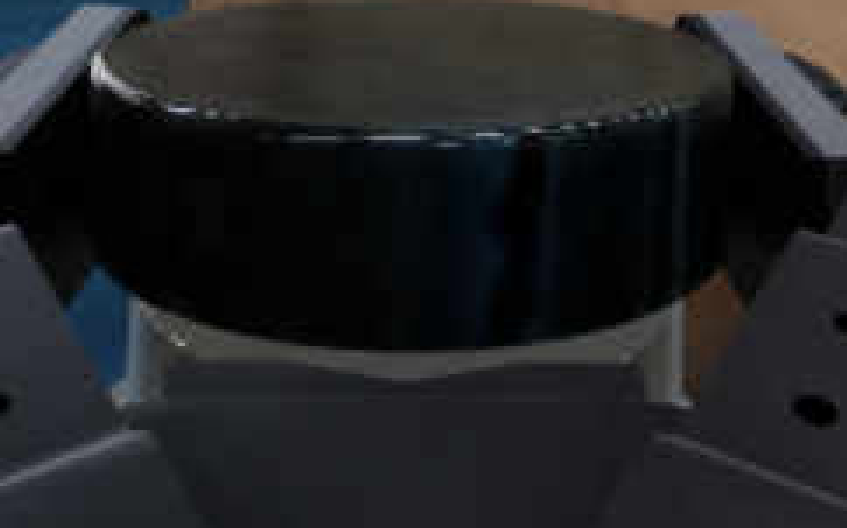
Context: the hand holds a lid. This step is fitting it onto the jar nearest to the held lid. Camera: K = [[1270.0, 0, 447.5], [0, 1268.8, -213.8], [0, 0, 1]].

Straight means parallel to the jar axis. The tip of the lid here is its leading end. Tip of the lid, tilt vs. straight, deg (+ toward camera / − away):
3°

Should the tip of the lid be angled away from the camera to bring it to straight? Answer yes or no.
yes

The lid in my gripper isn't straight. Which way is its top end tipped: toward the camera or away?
Away from the camera.

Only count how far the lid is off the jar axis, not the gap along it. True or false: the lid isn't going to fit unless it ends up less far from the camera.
False

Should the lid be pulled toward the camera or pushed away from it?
pushed
